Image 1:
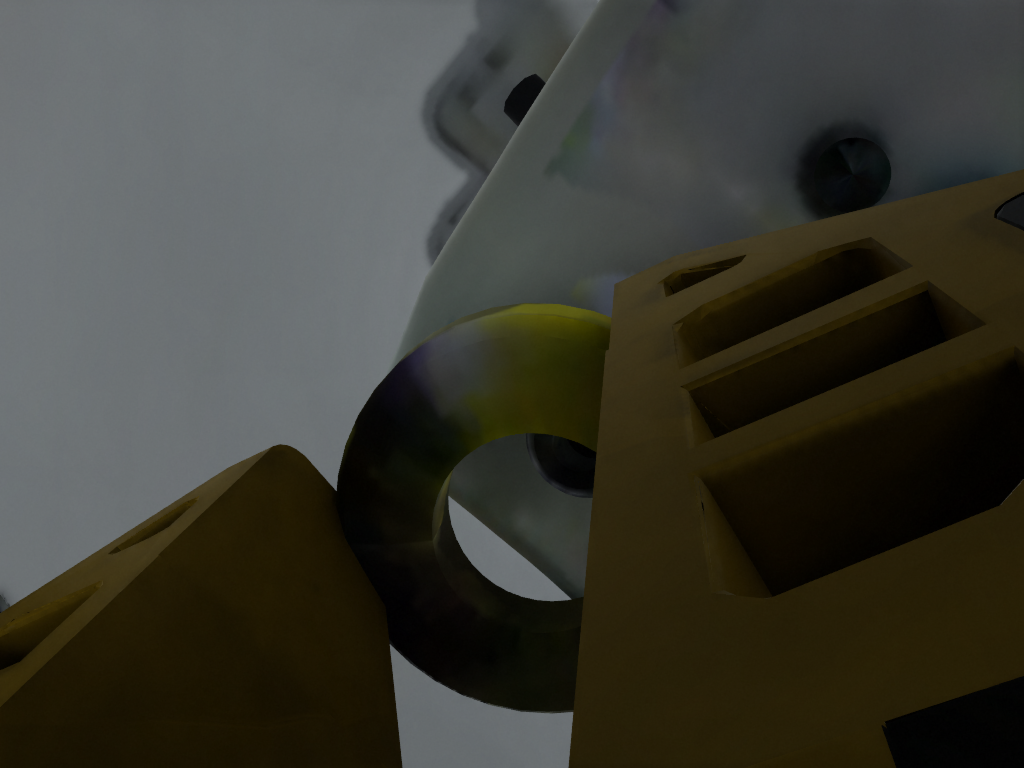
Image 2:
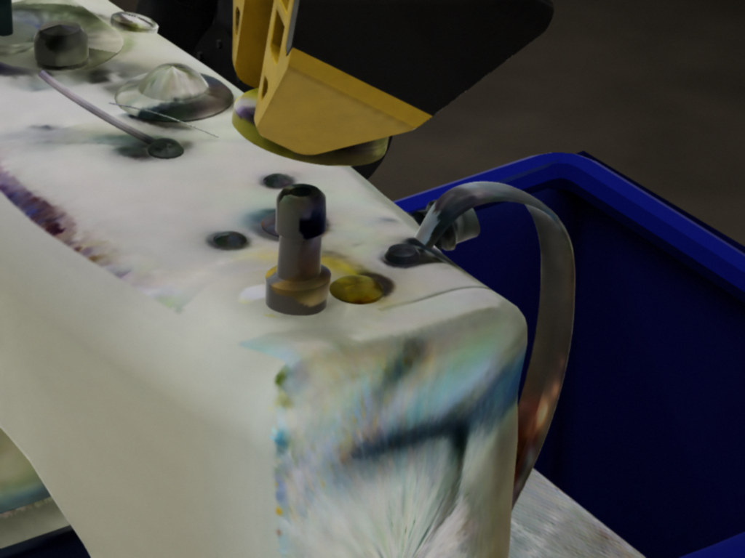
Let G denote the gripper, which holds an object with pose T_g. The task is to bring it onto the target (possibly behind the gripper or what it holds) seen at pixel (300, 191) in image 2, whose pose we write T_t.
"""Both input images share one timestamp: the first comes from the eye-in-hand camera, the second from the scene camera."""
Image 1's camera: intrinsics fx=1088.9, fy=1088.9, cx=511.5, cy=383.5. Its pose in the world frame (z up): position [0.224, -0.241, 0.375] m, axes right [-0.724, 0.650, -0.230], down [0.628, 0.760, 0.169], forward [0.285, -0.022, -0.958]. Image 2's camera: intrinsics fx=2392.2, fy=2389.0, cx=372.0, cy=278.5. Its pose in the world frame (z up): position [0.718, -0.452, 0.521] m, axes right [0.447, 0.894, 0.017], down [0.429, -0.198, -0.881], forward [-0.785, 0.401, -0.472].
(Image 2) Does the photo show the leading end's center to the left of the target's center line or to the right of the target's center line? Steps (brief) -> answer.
Leading end at (308, 135), target at (300, 191)
Gap along the axis ≈ 15.3 mm
Pushed straight on, it lands at (308, 193)
Its miss has a component of 8.1 px right
Scale that way ≈ 4.2 px/mm
Offset = 8.1 / 4.2 = 1.9 mm
Answer: Right

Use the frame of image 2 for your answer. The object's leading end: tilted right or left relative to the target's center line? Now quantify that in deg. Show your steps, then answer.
Leading end at (308, 135)
10 mm back along its center line: (316, 96)
If it were straight, that would be at (308, 96)
The difference has a component of 7.4 px right
At about 4.29 px/mm, that's 7.4 / 4.29 = 1.7 mm
Its tail end leans asin(1.7 / 10) = 10° that way, so its leading end points left
Answer: Left, 10 degrees

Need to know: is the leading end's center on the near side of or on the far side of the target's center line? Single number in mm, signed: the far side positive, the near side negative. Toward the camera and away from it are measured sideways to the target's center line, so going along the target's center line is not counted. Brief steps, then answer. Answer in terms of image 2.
Image 2: leading end at (308, 135), target at (300, 191)
Image 1: leading end at (541, 507), target at (579, 444)
Let g be the gap along the axis, d the offset away from image 2's camera, and s the offset to the right in image 2
s ≈ 1.9 mm
In image 2 it looks 13.2 mm out along the axis: 0.9 g + 0.44 d = 13.2
In image 1 it looks 6.4 mm out along the axis: 0.28 g - 0.76 d + 0.59 s = 6.4
Solving: g = 15.3 mm, d = -1.3 mm
Answer: -1.3

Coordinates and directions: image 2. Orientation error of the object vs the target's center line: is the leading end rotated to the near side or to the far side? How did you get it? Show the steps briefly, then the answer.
Leading end at (308, 135)
10 mm back along its center line: (316, 96)
If it were straight, that would be at (308, 96)
The difference has a component of 0.6 px to the far side
At about 1.73 px/mm, that's 0.6 / 1.73 = 0.3 mm
Its tail end leans asin(0.3 / 10) = 2° that way, so its leading end points to the near side
Answer: Near side
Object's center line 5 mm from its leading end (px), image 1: (534, 533)
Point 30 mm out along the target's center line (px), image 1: (509, 534)
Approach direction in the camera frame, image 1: [0.23, -0.17, 0.96]
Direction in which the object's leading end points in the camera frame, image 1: [0.14, -0.32, 0.94]
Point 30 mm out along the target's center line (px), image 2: (300, 75)
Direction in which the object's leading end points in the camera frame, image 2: [-0.19, 0.88, 0.43]
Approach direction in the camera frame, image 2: [-0.02, 0.88, 0.47]
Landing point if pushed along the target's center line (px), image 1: (572, 465)

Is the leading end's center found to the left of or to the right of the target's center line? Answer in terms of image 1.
Left

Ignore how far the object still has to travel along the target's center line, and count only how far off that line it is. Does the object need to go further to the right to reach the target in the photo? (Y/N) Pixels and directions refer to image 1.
Y

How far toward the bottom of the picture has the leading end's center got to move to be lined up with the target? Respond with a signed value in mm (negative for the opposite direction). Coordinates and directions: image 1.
-2.2

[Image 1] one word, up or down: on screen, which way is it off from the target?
down
